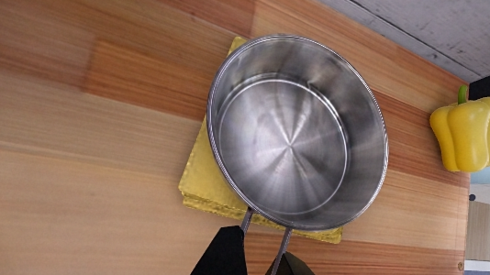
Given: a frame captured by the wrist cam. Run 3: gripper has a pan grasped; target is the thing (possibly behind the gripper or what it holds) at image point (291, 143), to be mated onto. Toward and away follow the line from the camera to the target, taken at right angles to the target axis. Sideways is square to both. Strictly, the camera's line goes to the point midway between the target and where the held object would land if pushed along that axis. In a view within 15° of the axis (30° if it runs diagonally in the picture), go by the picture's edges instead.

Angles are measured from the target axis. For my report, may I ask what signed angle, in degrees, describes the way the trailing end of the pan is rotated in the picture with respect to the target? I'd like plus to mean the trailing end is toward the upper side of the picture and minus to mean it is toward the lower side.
+4°
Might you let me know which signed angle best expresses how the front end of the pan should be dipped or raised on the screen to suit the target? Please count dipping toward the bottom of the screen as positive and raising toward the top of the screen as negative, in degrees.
-4°
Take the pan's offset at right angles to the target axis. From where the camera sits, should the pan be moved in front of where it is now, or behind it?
behind
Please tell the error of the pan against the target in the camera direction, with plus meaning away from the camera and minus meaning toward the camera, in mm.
-5.5 mm
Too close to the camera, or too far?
Too close.
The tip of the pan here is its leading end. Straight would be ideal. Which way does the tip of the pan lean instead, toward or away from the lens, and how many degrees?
Toward the lens, 6°
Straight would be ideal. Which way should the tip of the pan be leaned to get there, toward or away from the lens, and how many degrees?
Away from the lens, 6°
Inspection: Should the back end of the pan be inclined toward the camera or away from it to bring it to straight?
The back end should be inclined 6° toward the camera.
